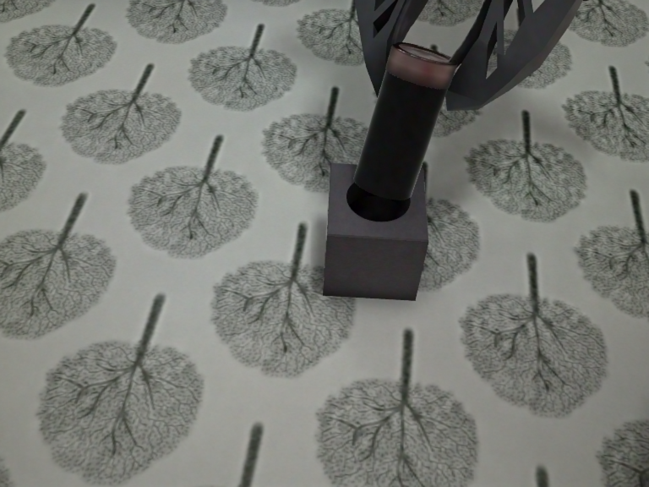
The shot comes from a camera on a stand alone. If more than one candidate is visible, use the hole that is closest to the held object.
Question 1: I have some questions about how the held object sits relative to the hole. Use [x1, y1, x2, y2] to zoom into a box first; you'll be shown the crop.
[250, 0, 540, 290]
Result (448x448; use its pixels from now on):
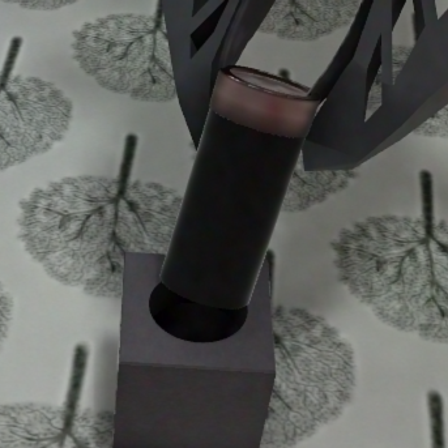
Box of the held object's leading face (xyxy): [160, 267, 249, 309]
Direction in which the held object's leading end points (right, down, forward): [-0.25, 0.87, 0.43]
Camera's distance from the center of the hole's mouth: 25.4 cm
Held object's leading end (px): [204, 287]
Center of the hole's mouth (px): [198, 306]
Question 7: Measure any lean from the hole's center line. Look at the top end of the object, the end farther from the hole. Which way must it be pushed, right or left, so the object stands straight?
Left
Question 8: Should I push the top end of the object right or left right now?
Left
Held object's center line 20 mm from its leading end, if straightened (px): [214, 217]
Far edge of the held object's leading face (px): [203, 271]
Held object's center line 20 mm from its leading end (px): [232, 202]
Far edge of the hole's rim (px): [203, 272]
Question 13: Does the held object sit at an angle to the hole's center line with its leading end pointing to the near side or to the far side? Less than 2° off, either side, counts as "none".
Near side
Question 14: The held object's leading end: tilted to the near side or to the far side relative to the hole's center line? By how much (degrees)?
24° to the near side
